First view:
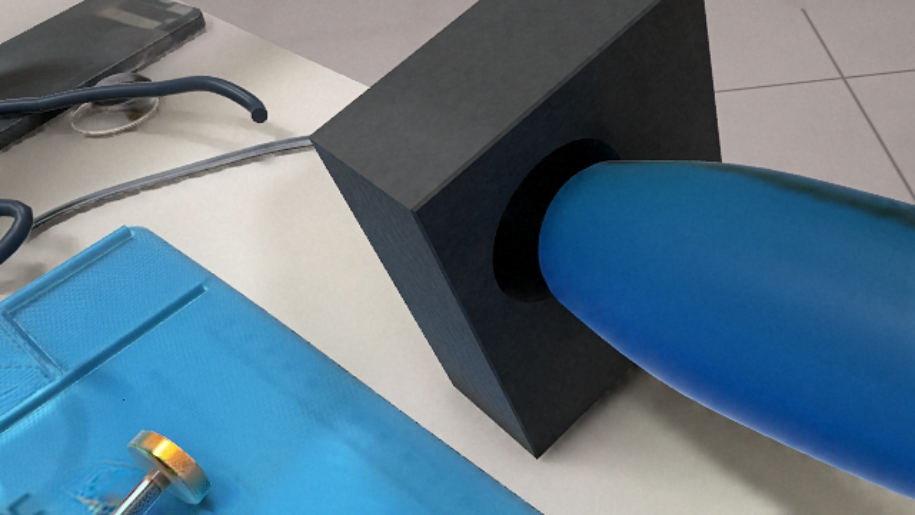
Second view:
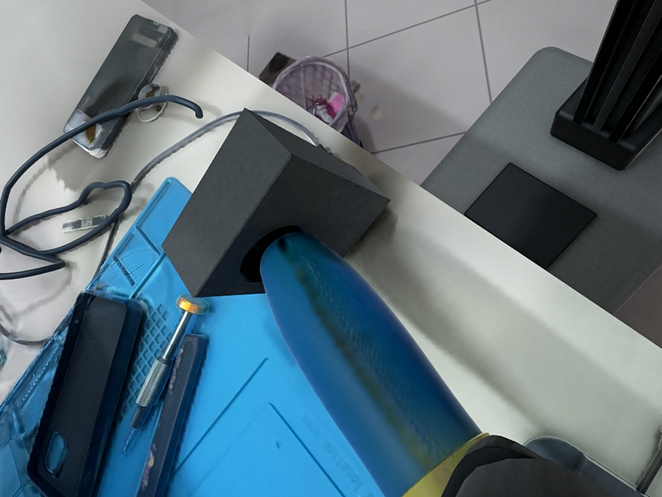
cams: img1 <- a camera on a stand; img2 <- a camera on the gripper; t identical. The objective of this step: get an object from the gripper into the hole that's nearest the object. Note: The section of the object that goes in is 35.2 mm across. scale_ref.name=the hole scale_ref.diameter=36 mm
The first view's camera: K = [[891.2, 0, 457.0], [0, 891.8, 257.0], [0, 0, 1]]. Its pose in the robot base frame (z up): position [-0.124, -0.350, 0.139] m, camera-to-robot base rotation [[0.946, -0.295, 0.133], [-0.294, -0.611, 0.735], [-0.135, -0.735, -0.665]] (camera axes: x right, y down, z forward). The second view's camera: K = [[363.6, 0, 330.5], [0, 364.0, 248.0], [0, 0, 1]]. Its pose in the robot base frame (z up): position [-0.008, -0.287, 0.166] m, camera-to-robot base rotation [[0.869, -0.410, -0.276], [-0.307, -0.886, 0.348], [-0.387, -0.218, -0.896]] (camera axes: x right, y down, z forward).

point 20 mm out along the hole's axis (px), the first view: (637, 270)
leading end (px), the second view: (287, 255)
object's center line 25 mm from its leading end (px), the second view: (312, 291)
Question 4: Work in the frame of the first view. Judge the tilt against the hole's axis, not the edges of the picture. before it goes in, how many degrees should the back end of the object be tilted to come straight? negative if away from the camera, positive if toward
-11°
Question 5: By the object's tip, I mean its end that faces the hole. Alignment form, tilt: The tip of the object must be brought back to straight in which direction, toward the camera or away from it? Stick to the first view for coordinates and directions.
The tip must be brought back 11° toward the camera.
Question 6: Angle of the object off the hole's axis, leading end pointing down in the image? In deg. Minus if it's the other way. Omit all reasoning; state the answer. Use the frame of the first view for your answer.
+8
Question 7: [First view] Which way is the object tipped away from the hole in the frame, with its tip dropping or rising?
dropping
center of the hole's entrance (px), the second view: (274, 255)
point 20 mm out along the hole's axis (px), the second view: (299, 285)
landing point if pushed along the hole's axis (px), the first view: (576, 225)
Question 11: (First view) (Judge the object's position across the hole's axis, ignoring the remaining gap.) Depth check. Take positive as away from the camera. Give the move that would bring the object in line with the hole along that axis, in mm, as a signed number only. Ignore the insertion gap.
-5
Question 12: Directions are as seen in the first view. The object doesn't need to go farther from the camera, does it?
No, it doesn't.
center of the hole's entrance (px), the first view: (561, 223)
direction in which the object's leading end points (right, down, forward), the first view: [-0.58, -0.27, 0.77]
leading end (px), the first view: (588, 232)
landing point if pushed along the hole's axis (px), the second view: (283, 250)
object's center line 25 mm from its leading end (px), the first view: (685, 267)
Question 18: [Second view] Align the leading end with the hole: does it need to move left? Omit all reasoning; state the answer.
yes
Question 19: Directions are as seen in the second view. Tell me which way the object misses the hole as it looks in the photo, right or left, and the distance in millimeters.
Right, 5 millimeters
